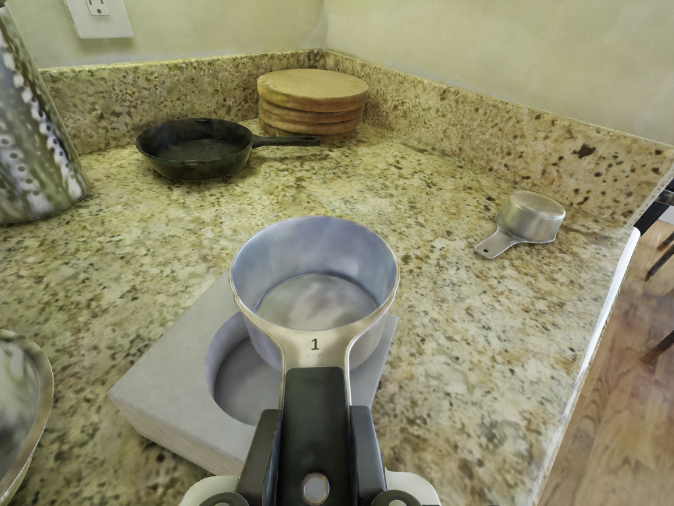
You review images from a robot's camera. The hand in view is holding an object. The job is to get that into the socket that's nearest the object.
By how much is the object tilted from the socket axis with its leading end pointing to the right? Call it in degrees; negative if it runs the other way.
3

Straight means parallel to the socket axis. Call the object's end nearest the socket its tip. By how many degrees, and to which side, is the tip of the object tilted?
3° to the right

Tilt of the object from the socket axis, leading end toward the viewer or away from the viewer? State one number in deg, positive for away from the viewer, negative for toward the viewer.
-1

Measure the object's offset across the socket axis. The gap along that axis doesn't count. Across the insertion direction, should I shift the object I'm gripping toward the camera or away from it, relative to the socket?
I should shift it toward the camera.

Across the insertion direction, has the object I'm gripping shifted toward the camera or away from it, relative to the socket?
It has shifted away from the camera.

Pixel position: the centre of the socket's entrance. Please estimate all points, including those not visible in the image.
(279, 352)

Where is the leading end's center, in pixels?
(317, 318)

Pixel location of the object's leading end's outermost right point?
(381, 314)

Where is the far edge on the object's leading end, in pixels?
(314, 273)

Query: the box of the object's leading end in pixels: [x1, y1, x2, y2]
[250, 273, 382, 380]

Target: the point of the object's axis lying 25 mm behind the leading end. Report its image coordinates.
(316, 290)

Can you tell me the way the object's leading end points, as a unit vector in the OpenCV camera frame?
[-0.02, 0.76, 0.65]

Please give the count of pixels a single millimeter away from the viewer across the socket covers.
1.5

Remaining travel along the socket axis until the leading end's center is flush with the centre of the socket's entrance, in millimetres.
13.6 mm

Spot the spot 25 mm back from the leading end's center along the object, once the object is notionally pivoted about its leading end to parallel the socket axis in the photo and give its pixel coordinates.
(318, 290)

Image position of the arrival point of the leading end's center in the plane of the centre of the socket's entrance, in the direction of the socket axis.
(316, 331)
